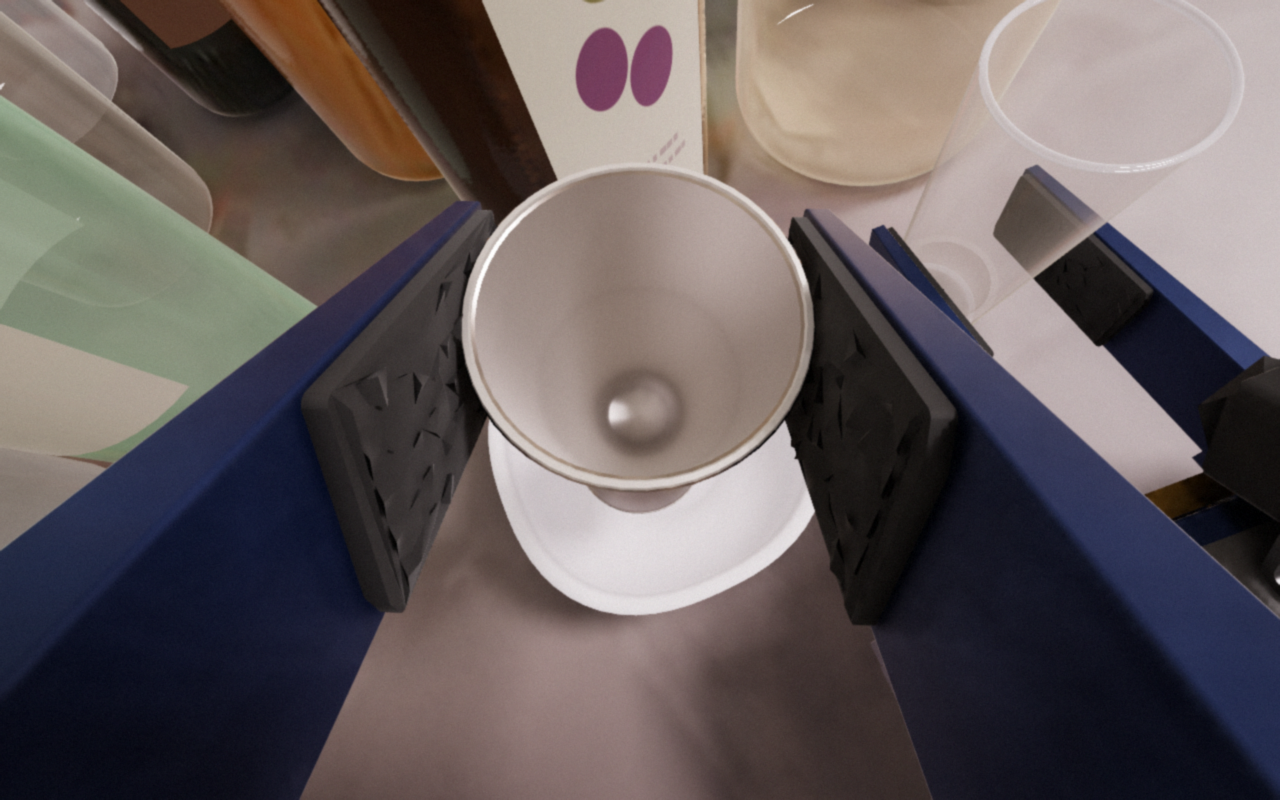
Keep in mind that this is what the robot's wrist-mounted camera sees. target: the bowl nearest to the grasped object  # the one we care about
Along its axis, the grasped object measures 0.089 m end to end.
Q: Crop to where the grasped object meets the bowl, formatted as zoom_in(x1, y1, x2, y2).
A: zoom_in(290, 100, 970, 780)
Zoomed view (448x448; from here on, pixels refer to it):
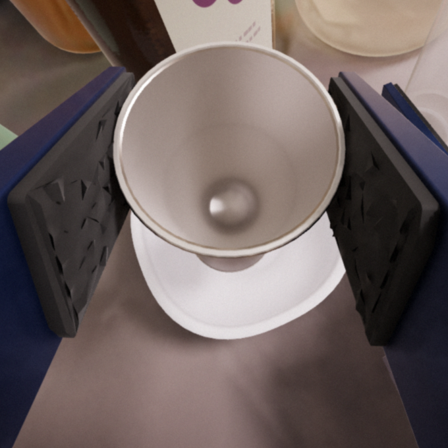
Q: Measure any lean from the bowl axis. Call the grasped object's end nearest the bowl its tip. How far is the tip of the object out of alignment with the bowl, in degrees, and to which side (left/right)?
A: 8 degrees, left
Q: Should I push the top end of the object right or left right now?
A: Left
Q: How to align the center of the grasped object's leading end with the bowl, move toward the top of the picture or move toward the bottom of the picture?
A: Up
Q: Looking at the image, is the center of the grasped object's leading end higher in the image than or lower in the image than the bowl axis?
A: Lower
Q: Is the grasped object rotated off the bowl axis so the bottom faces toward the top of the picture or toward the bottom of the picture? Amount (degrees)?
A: 1° up
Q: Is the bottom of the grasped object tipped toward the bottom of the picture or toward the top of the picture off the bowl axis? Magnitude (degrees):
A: 1° up
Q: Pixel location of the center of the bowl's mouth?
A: (236,220)
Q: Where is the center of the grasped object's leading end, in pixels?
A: (230,229)
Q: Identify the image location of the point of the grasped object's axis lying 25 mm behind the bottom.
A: (231,217)
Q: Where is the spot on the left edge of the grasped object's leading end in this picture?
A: (187,229)
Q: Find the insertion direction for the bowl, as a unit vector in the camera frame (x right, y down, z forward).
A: [0.13, 0.28, 0.95]
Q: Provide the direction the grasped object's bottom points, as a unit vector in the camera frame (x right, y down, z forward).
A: [-0.01, 0.26, 0.97]
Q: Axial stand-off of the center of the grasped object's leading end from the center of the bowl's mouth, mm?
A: Can't tell exactly when looking along the axis: about 10 to 29 mm. A side view would help.
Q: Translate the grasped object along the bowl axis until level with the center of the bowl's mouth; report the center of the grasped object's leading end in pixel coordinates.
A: (236,238)
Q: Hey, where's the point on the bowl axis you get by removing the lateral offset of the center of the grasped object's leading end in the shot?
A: (230,209)
